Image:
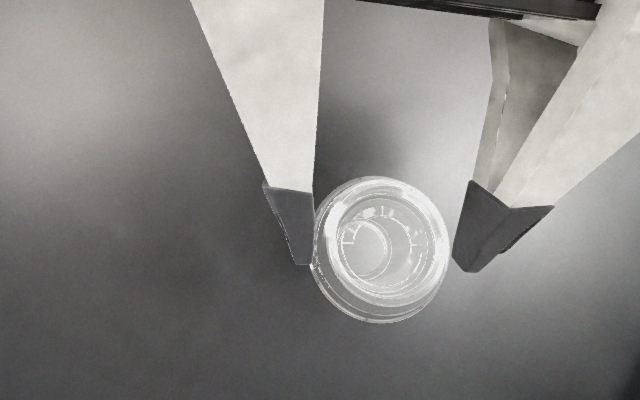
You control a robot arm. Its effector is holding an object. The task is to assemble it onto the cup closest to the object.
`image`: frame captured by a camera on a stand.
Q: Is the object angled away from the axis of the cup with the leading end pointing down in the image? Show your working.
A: Leading end at (378, 247)
10 mm back along its center line: (387, 243)
If it were straight, that would be at (389, 244)
The difference has a component of 1.1 px up in the image
At about 3.3 px/mm, that's 1.1 / 3.3 = 0.3 mm
Its back end leans asin(0.3 / 10) = 2° that way, so its leading end points down in the image
Final answer: Yes

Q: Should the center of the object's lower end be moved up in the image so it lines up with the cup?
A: Yes

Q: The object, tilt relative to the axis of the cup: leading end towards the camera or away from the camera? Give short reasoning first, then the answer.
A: Leading end at (378, 247)
10 mm back along its center line: (387, 243)
If it were straight, that would be at (389, 244)
The difference has a component of 1.5 px towards the camera
At about 3.08 px/mm, that's 1.5 / 3.08 = 0.5 mm
Its back end leans asin(0.5 / 10) = 3° that way, so its leading end points away from the camera
Final answer: Away

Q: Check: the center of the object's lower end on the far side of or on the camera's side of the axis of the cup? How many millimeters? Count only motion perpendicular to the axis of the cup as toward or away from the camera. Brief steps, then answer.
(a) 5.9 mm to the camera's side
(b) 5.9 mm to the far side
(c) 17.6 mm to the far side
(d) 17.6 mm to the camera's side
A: Leading end at (378, 247), cup at (390, 240)
Gap along the axis ≈ 3.7 mm
Pushed straight on, it lands at (375, 248)
Its miss has a component of 16.5 px towards the camera
Scale that way ≈ 2.79 px/mm
Offset = 16.5 / 2.79 = 5.9 mm
Final answer: a

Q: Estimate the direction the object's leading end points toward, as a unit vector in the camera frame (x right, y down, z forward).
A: [-0.13, 0.22, 0.97]

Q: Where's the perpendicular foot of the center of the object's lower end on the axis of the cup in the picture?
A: (394, 239)
